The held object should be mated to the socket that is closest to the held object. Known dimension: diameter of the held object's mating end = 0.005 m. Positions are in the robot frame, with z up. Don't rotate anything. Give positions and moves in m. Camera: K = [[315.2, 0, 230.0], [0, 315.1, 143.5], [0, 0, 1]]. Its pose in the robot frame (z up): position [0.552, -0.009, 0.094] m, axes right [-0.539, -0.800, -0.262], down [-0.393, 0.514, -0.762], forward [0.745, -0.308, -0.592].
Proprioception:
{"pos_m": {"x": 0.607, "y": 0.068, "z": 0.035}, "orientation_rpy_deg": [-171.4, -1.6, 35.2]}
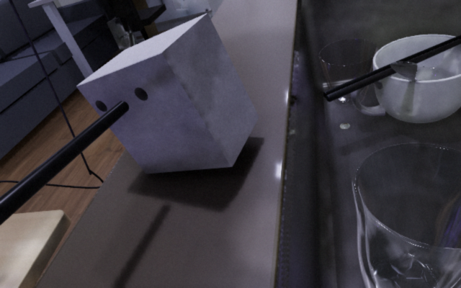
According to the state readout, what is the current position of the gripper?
{"x": 0.607, "y": 0.068, "z": 0.035}
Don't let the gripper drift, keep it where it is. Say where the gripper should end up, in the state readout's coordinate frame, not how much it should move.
{"x": 0.607, "y": 0.068, "z": 0.035}
